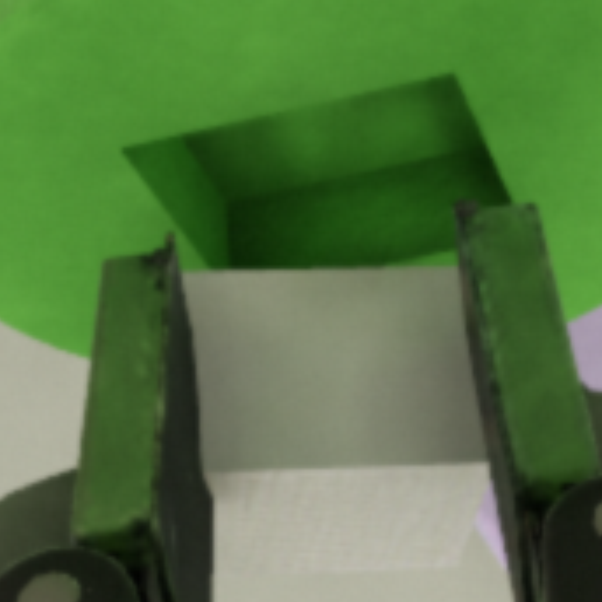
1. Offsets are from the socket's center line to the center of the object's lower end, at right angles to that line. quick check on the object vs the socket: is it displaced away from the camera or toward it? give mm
away from the camera, 14.0 mm
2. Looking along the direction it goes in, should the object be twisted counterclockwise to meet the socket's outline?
Yes.
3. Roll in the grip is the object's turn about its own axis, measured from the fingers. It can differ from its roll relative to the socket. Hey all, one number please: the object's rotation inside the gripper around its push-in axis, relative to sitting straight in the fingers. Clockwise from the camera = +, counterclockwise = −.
12°
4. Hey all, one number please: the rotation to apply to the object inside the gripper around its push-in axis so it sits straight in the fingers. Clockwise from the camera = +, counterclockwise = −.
-12°
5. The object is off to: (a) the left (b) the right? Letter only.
a
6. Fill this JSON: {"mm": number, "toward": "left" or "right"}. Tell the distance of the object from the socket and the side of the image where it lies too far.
{"mm": 3.9, "toward": "left"}
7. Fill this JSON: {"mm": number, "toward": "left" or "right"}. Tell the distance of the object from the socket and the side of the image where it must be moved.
{"mm": 3.9, "toward": "right"}
